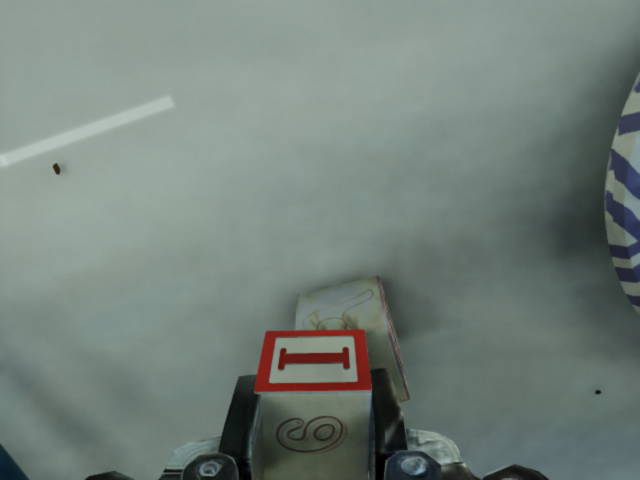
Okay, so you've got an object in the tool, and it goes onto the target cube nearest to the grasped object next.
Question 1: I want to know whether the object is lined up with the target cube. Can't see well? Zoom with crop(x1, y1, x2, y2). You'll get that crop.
crop(150, 140, 490, 480)
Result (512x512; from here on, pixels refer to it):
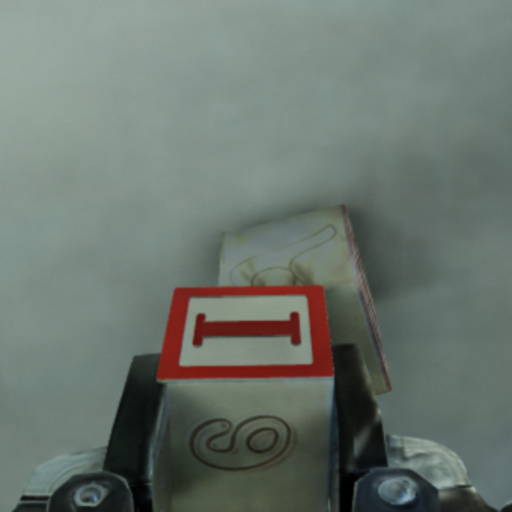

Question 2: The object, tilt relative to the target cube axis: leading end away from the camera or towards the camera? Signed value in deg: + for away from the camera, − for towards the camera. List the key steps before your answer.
If it were straight, the object would be seen about 40° from end-on
It's seen about 35° from end-on
Its rear end leans 40 - 35 = 5° towards the camera, so its leading end points away from the camera
Answer: 5

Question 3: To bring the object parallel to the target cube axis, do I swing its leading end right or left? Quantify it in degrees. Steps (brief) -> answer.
Leading end at (248, 350)
20 mm back along its center line: (248, 415)
If it were straight, that would be at (249, 421)
The difference has a component of 0.3 px left
At about 5.47 px/mm, that's 0.3 / 5.47 = 0.1 mm
Its rear end leans asin(0.1 / 20) = 0° that way
Answer: 0 degrees

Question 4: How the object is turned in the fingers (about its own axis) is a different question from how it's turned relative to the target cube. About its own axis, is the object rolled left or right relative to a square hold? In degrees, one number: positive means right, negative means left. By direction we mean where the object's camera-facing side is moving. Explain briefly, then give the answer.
Across its leading end, its midline runs from (176, 350) to (321, 350)
Square in the fingers, that would run from (176, 351) to (321, 348)
So it's rolled about 2° right
Answer: 2

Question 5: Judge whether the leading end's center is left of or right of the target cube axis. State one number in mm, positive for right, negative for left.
-11.9

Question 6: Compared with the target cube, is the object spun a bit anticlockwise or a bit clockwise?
clockwise

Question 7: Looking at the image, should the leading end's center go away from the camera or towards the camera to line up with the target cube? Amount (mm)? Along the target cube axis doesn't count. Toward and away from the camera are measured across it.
away, 4.3 mm

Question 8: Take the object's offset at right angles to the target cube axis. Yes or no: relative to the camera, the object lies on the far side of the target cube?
No

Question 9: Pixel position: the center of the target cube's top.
(306, 355)

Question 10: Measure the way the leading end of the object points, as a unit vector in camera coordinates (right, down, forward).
[0.00, -0.37, 0.93]

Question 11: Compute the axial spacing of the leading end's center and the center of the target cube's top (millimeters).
2.4 mm

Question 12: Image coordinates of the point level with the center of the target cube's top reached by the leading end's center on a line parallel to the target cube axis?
(248, 342)

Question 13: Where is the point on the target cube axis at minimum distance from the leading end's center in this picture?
(307, 363)

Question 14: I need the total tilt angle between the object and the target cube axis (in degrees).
5 degrees
